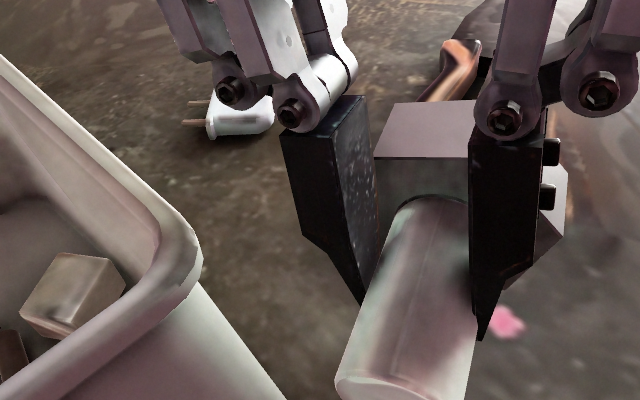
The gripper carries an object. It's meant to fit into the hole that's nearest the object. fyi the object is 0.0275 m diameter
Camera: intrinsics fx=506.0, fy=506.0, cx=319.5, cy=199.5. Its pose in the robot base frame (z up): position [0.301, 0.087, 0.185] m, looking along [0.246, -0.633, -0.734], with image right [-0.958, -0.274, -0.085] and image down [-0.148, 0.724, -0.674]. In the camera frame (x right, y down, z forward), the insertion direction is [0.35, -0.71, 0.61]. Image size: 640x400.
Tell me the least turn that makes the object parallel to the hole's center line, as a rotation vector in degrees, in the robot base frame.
[0, 0, 0]

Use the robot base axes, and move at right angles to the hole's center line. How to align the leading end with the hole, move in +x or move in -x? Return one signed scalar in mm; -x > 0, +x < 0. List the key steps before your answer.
Move right ≈ -0.1 mm, along [-0.99, 0.08, -0.07]
Move away from the camera ≈ 1.5 mm, along [0.07, -0.01, -1.00]
x: -0.1 × -0.99 + 1.5 × 0.07 = 0.2 mm
Answer: -0.2

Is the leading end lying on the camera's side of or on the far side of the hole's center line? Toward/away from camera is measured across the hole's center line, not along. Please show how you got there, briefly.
Leading end at (443, 230), hole at (443, 229)
Gap along the axis ≈ 1.4 mm
Pushed straight in, it lands at (444, 226)
Its miss has a component of 3.5 px towards the camera
Scale that way ≈ 2.27 px/mm
Offset = 3.5 / 2.27 = 1.5 mm
Answer: camera's side

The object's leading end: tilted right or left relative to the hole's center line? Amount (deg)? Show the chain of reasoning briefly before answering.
Leading end at (443, 230)
30 mm back along its center line: (417, 322)
If it were straight, that would be at (418, 322)
The difference has a component of 1.0 px left
At about 4.27 px/mm, that's 1.0 / 4.27 = 0.2 mm
Its tail end leans asin(0.2 / 30) = 0° that way
Answer: 0°

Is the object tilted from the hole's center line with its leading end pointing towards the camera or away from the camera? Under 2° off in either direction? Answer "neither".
neither

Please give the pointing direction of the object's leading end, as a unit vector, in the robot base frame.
[-0.09, -1.00, 0.00]

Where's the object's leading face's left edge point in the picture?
(395, 216)

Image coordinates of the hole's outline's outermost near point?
(452, 196)

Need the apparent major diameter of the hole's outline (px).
104 px

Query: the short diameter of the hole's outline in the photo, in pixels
64 px

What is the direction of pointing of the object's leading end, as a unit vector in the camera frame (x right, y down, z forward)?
[0.36, -0.71, 0.61]
